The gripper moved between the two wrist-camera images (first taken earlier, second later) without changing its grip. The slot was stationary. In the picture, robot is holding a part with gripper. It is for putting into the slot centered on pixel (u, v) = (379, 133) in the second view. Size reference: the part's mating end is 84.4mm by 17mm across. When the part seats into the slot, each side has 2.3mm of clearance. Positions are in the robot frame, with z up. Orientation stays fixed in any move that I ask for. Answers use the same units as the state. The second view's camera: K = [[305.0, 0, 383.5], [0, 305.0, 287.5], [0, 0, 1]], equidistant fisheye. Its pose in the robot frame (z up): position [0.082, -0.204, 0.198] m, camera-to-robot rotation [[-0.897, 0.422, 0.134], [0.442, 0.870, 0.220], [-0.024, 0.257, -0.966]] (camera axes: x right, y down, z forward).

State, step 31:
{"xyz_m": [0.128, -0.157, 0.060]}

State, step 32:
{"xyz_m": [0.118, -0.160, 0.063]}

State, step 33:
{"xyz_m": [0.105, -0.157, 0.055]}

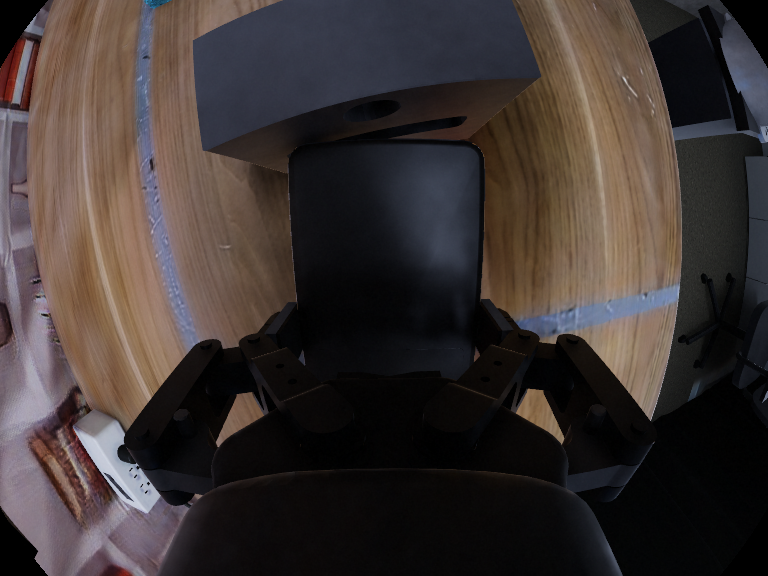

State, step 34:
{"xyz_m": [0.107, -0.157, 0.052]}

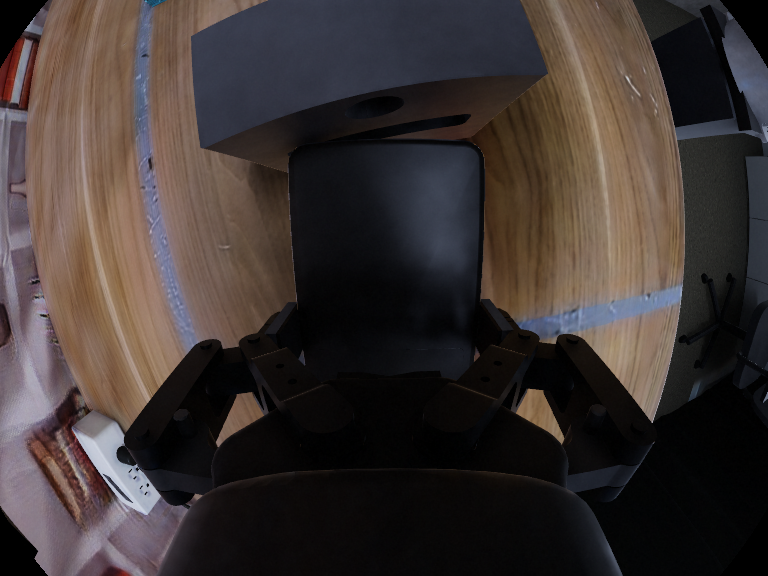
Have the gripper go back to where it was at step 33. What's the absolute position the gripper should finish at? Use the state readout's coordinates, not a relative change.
[0.105, -0.157, 0.055]
